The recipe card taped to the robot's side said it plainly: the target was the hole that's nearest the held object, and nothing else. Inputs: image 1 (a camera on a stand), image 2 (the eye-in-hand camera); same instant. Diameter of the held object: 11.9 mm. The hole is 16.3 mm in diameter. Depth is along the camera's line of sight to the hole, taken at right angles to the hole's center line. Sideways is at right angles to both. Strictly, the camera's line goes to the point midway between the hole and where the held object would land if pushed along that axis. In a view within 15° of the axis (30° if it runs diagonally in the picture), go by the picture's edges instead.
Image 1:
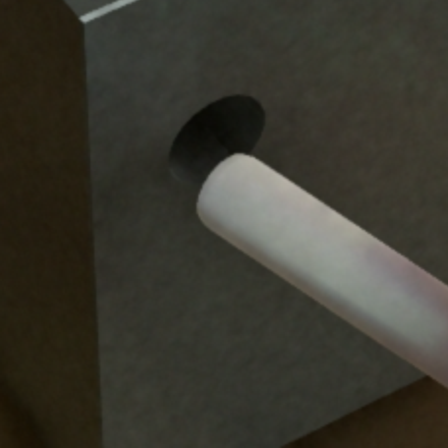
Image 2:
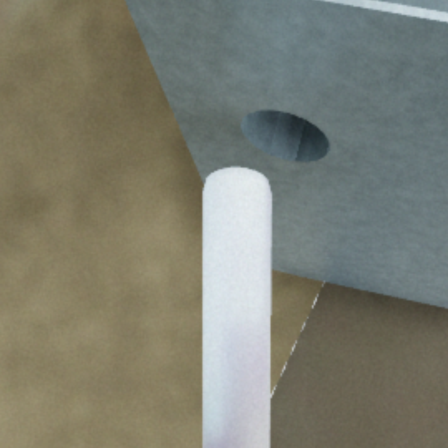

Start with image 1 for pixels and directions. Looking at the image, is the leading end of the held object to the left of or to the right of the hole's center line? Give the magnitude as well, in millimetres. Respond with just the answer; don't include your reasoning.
Left, 3.9 mm
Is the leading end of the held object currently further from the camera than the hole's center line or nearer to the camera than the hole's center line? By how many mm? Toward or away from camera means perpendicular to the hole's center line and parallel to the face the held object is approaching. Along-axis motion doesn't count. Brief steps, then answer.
Image 1: leading end at (220, 185), hole at (216, 139)
Image 2: leading end at (237, 179), hole at (285, 137)
Let g be the gap along the axis, d the offset away from image 1's camera, and s the offset to the right in image 1
s ≈ -3.9 mm
In image 1 it looks 5.2 mm out along the axis: 0.81 g + 0.59 d = 5.2
In image 2 it looks -6.4 mm across the axis (right is positive): 0.61 d + 0.79 s = -6.4
Solving: g = 10.4 mm, d = -5.4 mm
Answer: Nearer, 5.4 mm
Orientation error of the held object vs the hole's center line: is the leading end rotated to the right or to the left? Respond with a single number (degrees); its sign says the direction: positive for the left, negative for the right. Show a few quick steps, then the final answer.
Leading end at (220, 185)
30 mm back along its center line: (378, 290)
If it were straight, that would be at (336, 322)
The difference has a component of 51.7 px to the right
At about 7.33 px/mm, that's 51.7 / 7.33 = 7.1 mm
Its rear end leans asin(7.1 / 30) = 14° that way, so its leading end points to the left
Answer: +14
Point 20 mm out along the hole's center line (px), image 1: (292, 227)
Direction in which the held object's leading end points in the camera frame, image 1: [-0.70, -0.47, 0.54]
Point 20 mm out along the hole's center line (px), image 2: (258, 246)
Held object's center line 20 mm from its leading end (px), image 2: (236, 291)
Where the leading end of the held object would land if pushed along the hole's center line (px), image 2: (251, 121)
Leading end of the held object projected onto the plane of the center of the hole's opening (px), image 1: (181, 140)
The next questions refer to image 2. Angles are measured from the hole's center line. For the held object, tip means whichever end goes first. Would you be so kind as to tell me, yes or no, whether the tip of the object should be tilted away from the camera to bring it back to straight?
No
